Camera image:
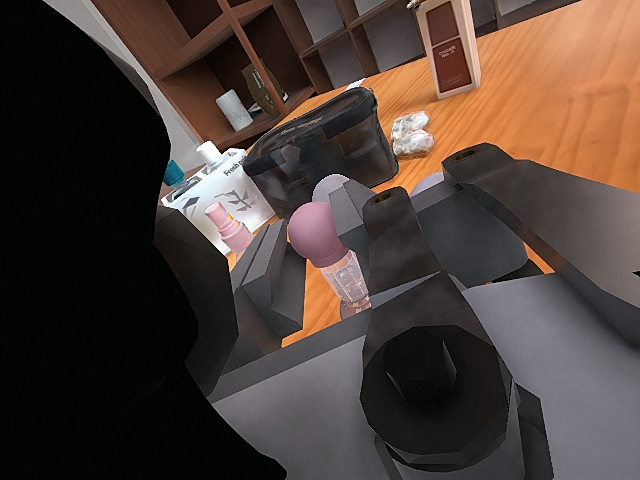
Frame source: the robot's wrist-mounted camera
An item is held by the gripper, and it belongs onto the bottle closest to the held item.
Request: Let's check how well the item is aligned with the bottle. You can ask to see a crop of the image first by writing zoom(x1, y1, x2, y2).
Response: zoom(280, 180, 400, 300)
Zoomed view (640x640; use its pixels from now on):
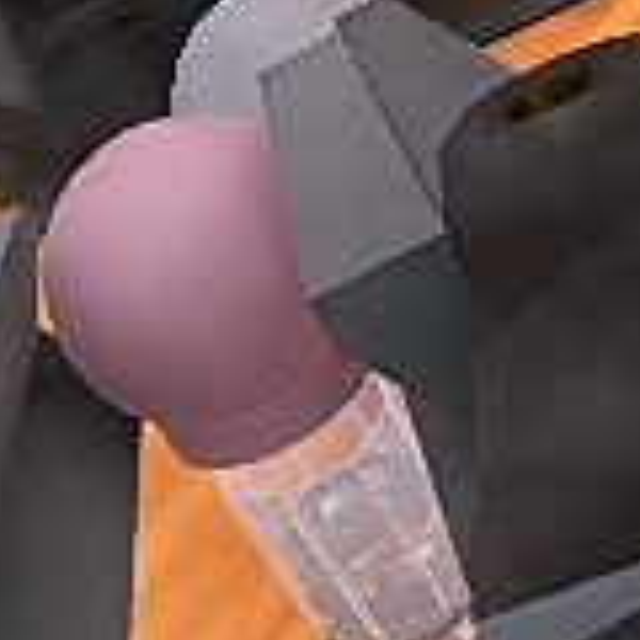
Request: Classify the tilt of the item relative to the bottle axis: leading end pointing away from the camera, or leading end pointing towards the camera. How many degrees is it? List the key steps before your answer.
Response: If it were straight, the item would be seen about 54° from end-on
It's seen about 62° from end-on
Its top leans 62 - 54 = 8° away from the camera, so its leading end points towards the camera
Answer: Towards, 8°
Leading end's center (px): x=272, y=394
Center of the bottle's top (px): x=300, y=421
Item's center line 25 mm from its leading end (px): x=125, y=150
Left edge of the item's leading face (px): x=174, y=453
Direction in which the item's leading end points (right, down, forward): [0.47, 0.78, 0.42]
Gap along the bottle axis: 4.0 mm
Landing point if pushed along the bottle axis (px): x=292, y=425
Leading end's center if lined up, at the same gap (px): x=279, y=389
